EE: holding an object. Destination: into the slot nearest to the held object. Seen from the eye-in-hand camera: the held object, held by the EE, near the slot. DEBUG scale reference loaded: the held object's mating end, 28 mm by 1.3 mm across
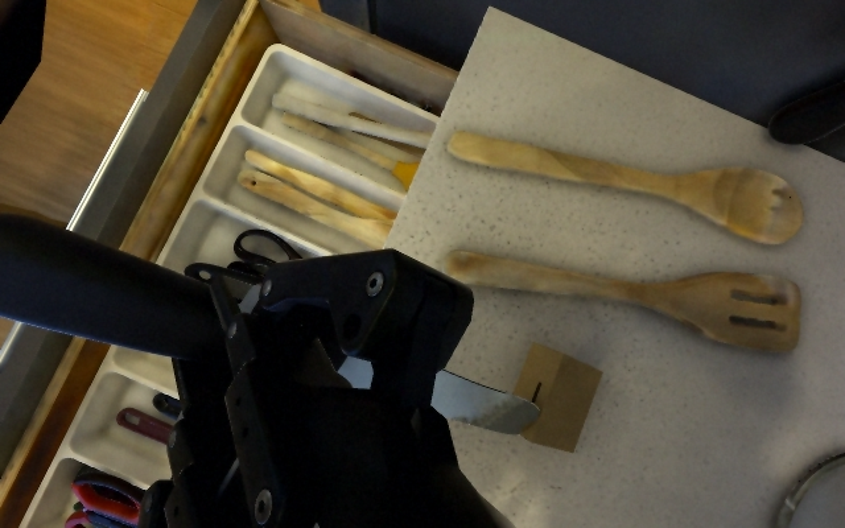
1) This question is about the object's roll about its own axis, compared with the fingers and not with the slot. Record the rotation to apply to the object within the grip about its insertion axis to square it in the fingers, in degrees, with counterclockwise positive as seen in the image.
+9°
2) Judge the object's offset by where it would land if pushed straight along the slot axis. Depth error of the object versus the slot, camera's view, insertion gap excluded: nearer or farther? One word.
nearer
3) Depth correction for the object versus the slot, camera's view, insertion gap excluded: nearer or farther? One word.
farther
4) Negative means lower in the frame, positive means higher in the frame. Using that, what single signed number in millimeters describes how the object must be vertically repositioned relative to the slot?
+11.6 mm
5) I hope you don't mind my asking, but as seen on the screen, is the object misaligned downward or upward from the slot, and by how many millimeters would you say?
Downward, 11.6 mm
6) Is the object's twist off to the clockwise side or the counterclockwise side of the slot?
clockwise
